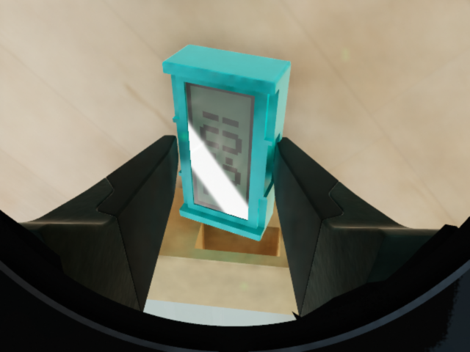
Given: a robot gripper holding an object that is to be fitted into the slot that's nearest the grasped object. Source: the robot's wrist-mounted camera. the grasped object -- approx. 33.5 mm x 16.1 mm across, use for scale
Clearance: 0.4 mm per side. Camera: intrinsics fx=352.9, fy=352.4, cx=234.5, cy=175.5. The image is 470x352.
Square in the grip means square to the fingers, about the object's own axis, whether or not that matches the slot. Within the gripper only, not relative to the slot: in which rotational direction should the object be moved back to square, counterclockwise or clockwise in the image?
Counterclockwise
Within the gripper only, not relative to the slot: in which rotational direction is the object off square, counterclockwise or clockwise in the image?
Clockwise
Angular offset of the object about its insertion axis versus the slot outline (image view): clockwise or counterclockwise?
clockwise
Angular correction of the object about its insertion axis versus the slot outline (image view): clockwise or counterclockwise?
counterclockwise
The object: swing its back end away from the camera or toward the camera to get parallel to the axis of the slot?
away
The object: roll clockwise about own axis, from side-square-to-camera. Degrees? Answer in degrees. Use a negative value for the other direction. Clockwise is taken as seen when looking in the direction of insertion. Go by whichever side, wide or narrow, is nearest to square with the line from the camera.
23
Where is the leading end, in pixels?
[226, 214]
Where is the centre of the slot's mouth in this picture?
[238, 237]
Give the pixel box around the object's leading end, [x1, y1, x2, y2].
[179, 190, 273, 242]
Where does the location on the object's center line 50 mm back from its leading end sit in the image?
[227, 100]
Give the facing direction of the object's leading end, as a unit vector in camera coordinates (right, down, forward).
[-0.02, 0.77, 0.64]
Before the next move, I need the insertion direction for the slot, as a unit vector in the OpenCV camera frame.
[-0.02, 0.83, 0.56]
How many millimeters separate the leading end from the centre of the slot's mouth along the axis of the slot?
13 mm
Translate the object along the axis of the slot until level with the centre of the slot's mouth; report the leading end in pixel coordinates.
[226, 238]
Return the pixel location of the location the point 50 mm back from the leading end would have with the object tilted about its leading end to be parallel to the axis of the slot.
[227, 93]
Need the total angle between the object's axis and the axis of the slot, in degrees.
6°
